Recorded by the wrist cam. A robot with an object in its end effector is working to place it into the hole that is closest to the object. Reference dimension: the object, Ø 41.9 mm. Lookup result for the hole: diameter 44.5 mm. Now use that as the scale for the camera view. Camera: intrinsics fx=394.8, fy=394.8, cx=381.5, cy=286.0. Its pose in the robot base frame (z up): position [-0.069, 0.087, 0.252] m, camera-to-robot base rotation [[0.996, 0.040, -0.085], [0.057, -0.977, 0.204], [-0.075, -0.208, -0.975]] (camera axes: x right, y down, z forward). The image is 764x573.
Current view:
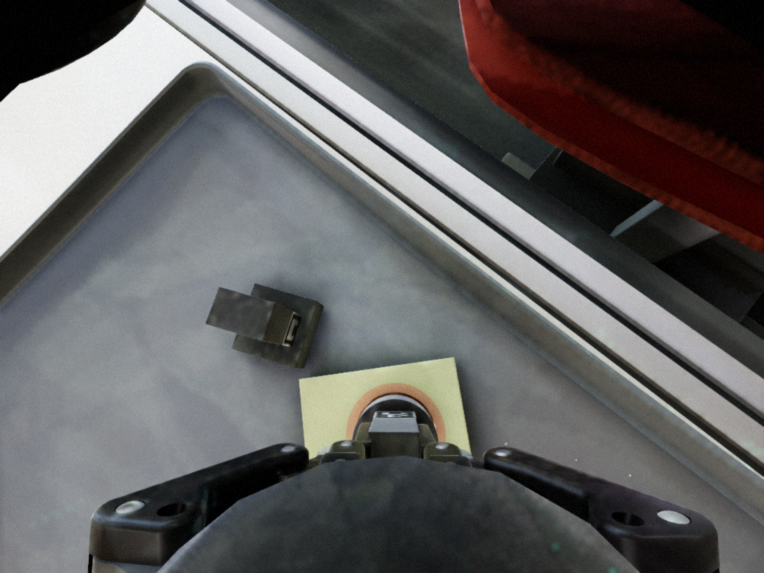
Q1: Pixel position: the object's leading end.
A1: (395, 435)
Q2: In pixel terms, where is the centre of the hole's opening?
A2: (395, 434)
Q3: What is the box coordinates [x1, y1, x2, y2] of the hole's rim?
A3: [355, 392, 436, 478]
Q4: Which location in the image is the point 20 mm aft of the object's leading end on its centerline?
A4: (395, 444)
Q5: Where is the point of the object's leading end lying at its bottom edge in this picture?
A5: (395, 477)
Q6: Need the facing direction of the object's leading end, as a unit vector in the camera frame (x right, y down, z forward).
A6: [0.04, 0.16, 0.99]
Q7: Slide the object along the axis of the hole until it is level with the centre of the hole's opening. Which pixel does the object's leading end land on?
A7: (395, 433)
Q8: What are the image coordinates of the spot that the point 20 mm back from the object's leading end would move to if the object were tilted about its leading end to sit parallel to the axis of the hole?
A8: (393, 442)
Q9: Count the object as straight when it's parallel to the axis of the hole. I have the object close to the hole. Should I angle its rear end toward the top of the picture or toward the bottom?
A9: Top
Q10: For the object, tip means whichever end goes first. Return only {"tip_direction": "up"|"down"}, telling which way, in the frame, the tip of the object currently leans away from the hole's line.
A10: {"tip_direction": "up"}
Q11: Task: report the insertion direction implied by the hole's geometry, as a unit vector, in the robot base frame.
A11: [0.00, 0.00, -1.00]
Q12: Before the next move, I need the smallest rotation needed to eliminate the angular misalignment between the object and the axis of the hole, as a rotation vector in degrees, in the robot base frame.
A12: [-3, -2, 0]
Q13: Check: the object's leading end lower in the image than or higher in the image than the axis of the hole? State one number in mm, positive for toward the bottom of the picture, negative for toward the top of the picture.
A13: -0.4
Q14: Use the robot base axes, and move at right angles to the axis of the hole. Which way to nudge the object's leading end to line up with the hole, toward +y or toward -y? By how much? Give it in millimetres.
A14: 0.4 mm -y
